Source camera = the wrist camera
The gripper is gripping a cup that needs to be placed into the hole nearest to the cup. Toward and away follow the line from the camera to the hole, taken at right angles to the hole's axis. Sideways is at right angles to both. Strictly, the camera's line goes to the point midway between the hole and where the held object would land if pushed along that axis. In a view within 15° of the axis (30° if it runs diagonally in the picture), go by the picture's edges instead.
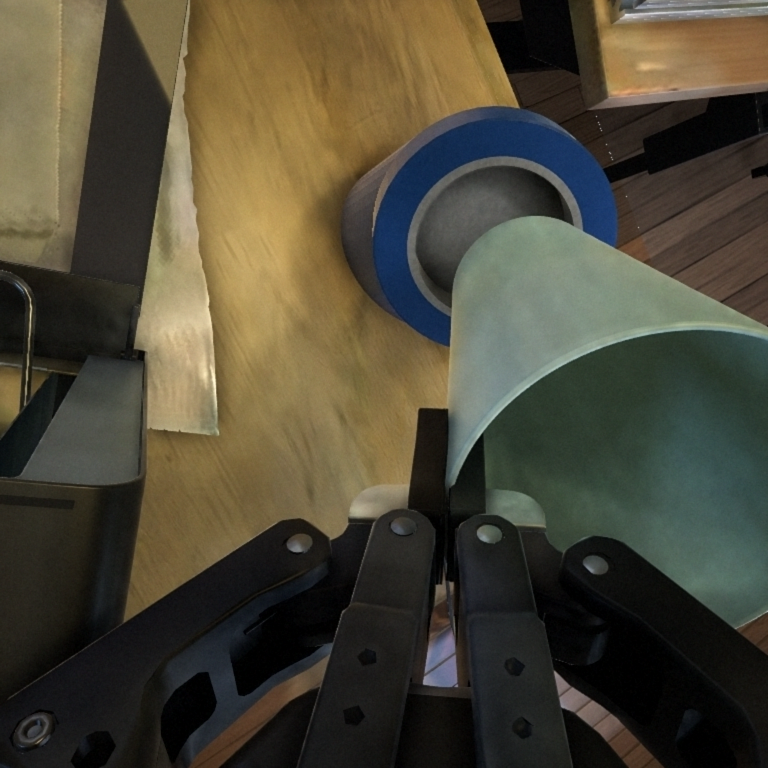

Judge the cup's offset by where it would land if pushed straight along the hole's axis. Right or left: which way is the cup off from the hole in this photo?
It's off to the right.

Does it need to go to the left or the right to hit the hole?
left

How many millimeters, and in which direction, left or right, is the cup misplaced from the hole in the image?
4 mm, right

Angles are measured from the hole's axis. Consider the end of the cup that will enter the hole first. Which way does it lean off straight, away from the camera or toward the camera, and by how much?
Away from the camera, 2°

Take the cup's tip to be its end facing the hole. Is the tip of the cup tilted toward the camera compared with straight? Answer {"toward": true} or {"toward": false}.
{"toward": false}

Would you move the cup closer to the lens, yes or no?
Yes

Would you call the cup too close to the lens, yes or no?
No

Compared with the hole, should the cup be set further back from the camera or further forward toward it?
Further forward
